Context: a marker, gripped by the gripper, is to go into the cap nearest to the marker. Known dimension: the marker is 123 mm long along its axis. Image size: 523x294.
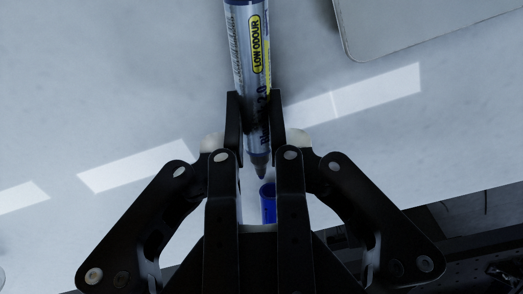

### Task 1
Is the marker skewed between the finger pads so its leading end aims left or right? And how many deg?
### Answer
1° right
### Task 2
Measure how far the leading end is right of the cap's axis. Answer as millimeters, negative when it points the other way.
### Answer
-7
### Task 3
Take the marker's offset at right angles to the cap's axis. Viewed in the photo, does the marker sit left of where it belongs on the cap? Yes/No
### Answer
Yes
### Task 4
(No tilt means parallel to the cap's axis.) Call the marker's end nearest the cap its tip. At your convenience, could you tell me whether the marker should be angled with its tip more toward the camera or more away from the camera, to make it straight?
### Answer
Toward
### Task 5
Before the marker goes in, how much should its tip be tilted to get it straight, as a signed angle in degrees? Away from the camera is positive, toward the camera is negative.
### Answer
-8°
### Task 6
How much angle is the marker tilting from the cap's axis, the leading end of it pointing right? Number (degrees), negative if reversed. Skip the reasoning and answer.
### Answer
+1
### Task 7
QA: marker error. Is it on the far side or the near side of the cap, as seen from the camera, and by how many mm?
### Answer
Far side, 3 mm
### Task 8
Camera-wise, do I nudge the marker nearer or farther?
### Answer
nearer
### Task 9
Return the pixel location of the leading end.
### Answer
[261, 178]
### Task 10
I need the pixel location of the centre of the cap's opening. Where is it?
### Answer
[271, 190]
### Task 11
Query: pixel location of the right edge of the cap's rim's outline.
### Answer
[281, 190]
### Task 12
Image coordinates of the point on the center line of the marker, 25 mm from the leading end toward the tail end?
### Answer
[259, 153]
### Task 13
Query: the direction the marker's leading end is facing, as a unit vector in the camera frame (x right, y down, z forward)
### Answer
[0.06, 0.72, 0.69]
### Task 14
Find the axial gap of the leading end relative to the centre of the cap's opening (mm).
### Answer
9
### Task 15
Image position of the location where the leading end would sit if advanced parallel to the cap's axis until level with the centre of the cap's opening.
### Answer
[262, 188]
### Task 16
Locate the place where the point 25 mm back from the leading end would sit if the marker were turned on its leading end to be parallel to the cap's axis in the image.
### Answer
[259, 149]
